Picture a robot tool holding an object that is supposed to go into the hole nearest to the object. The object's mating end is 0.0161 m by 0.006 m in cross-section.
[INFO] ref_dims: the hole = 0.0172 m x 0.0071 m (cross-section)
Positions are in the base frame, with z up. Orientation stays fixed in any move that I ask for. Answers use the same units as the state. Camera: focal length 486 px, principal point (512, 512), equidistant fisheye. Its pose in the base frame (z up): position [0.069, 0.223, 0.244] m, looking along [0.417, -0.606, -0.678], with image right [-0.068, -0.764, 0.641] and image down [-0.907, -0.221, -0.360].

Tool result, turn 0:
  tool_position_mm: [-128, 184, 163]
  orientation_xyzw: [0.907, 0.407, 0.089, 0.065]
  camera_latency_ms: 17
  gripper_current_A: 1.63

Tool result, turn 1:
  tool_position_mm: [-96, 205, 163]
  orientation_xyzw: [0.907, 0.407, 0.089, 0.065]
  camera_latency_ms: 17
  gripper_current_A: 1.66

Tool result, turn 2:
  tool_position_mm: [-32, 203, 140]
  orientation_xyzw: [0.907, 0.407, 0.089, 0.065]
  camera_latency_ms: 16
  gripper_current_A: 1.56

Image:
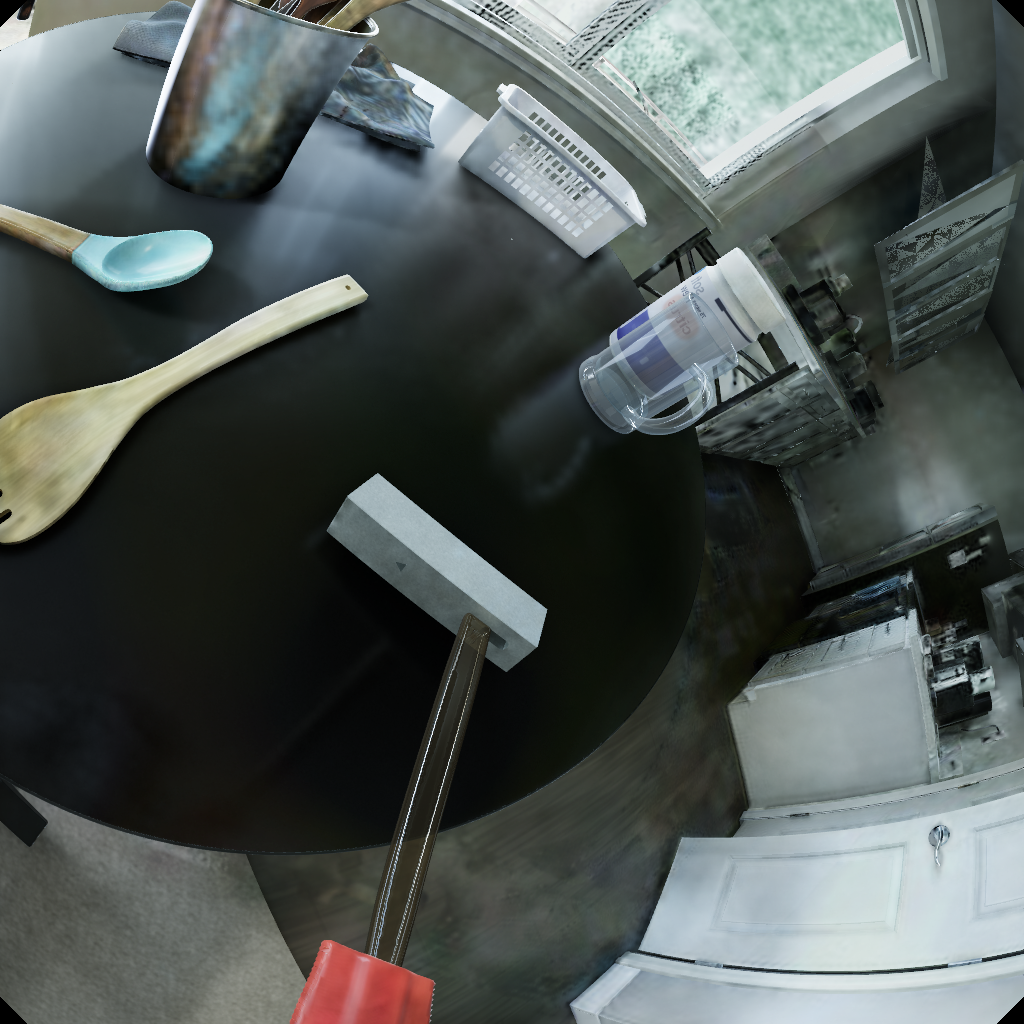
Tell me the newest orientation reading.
[0.907, 0.407, 0.089, 0.065]

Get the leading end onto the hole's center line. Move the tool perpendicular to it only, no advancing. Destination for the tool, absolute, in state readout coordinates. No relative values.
[-41, 193, 139]

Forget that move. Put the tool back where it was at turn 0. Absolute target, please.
[-128, 184, 163]
